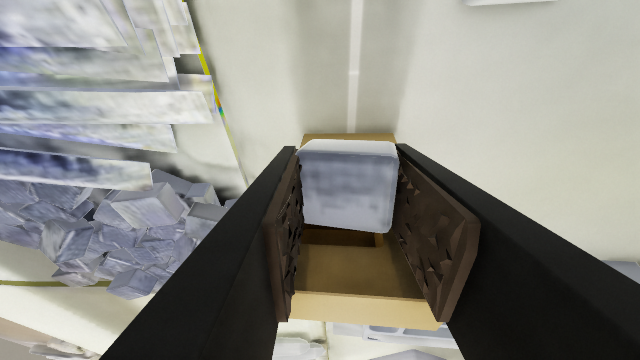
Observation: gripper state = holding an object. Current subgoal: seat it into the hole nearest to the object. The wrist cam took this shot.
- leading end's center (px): (345, 216)
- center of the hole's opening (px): (336, 223)
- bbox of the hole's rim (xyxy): [289, 204, 384, 247]
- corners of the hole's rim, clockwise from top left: (298, 204), (377, 206), (384, 247), (289, 243)
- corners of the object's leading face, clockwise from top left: (312, 201), (387, 209), (389, 236), (299, 224)
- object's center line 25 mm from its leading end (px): (347, 152)
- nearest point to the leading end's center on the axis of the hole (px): (336, 216)
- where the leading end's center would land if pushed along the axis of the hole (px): (345, 224)
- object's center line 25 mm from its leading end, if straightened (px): (347, 161)

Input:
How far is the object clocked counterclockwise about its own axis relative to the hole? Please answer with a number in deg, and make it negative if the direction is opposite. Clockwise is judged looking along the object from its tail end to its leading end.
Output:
-9

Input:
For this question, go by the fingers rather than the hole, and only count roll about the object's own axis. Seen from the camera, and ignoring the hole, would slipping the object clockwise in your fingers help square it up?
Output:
No

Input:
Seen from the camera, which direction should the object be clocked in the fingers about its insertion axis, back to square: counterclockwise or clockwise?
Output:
counterclockwise

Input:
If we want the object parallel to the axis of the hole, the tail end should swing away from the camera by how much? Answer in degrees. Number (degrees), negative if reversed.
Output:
-15

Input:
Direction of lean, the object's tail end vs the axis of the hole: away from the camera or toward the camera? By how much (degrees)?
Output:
away, 15 degrees

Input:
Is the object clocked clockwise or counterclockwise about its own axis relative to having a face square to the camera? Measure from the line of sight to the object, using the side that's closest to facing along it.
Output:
clockwise

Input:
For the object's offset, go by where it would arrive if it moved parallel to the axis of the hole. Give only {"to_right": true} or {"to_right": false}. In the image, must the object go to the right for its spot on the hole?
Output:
{"to_right": false}

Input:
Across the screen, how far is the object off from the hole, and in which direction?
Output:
3.3 mm to the right
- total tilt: 15 degrees
